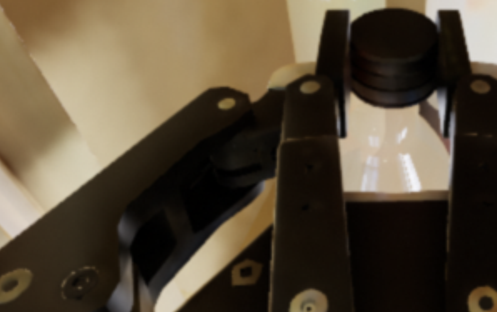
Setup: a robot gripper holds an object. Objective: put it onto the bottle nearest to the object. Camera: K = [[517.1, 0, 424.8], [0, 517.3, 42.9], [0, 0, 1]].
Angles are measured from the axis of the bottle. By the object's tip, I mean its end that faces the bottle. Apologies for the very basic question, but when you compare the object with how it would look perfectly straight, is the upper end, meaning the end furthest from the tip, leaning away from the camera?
Yes
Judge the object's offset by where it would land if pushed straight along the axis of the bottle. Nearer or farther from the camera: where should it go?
nearer
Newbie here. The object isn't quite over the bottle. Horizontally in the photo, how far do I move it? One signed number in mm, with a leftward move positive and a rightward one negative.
+3.5 mm
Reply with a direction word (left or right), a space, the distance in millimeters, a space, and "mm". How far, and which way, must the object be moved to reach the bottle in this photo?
left 3.5 mm
